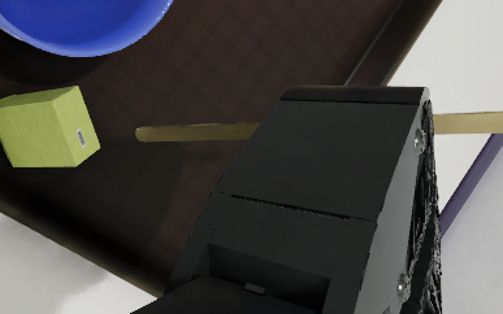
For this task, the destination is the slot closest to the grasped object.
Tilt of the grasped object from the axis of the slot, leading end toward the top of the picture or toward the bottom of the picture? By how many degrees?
1° up
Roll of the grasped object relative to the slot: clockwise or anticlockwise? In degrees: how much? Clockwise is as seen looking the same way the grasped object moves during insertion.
Unclear from this view: somewhere between 21° clockwise and 10° anticlockwise. I'd look again from closer, or from another side.
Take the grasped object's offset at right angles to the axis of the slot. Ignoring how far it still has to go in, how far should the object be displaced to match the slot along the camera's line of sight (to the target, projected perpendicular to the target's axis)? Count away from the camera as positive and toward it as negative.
+2 mm
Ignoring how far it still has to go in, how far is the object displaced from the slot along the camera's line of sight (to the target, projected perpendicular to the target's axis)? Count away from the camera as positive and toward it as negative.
-2 mm
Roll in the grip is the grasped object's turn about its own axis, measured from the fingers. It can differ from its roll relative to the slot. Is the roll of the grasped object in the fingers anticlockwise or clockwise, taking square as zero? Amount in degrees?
Can't tell exactly from this view: probably between 9° clockwise and 21° anticlockwise. A closer look or another angle would help.
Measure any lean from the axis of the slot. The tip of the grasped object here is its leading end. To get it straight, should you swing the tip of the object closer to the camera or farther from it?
farther
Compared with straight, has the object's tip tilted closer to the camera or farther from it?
Closer to the camera.
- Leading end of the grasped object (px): (136, 134)
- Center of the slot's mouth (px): (81, 138)
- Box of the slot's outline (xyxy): [77, 129, 85, 146]
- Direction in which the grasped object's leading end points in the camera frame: [-0.86, 0.07, 0.50]
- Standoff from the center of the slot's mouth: 31 mm
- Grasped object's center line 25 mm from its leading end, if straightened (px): (192, 131)
